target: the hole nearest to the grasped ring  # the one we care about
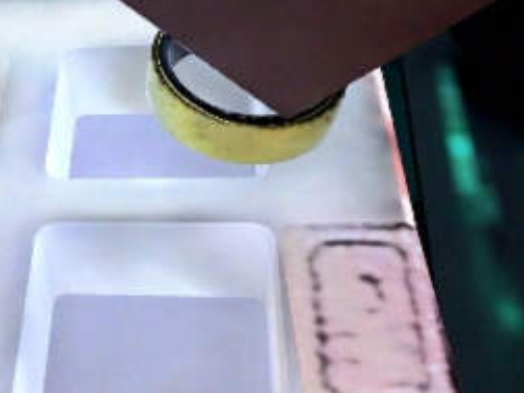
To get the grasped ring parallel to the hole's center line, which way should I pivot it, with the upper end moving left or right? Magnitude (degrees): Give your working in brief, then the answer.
Lower end at (239, 98)
10 mm back along its center line: (252, 39)
If it were straight, that would be at (239, 35)
The difference has a component of 13.2 px right
At about 8.69 px/mm, that's 13.2 / 8.69 = 1.5 mm
Its upper end leans asin(1.5 / 10) = 9° that way, so its lower end points left
Final answer: left, 9 deg
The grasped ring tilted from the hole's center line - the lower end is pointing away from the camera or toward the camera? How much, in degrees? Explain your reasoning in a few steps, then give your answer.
Lower end at (239, 98)
10 mm back along its center line: (252, 39)
If it were straight, that would be at (239, 35)
The difference has a component of 4.0 px toward the camera
At about 4.97 px/mm, that's 4.0 / 4.97 = 0.8 mm
Its upper end leans asin(0.8 / 10) = 5° that way, so its lower end points away from the camera
Final answer: away, 5 deg
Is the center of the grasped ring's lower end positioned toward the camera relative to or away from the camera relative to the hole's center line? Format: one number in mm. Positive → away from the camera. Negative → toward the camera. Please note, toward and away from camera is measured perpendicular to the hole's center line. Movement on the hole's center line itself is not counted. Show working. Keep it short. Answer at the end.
Lower end at (239, 98), hole at (156, 106)
Gap along the axis ≈ 4.8 mm
Pushed straight in, it lands at (239, 127)
Its miss has a component of 22.9 px toward the camera
Scale that way ≈ 4.92 px/mm
Offset = 22.9 / 4.92 = 4.7 mm
Final answer: -4.7
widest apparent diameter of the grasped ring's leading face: 193 px
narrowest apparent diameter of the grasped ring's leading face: 127 px
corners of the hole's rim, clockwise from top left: (63, 49), (256, 42), (267, 175), (46, 177)
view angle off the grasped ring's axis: 47 deg
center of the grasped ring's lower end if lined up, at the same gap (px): (154, 79)
